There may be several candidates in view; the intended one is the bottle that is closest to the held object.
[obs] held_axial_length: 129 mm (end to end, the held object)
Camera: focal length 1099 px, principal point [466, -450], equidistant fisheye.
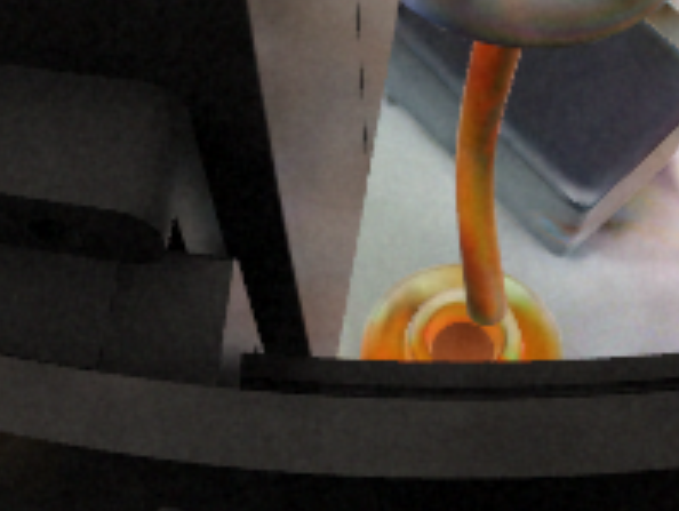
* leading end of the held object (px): [486, 312]
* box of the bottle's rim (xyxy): [425, 301, 504, 371]
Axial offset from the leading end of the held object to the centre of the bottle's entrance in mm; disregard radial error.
Unclear from nearly end-on: probably 14 to 37 mm. A side view would help.
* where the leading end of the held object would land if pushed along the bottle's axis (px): [480, 337]
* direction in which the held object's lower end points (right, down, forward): [-0.03, 0.94, 0.35]
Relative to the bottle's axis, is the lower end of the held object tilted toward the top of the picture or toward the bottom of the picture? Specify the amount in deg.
17° down
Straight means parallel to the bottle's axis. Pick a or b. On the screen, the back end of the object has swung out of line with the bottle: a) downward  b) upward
b
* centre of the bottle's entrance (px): [465, 336]
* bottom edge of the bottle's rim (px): [465, 372]
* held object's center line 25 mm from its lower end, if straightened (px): [494, 277]
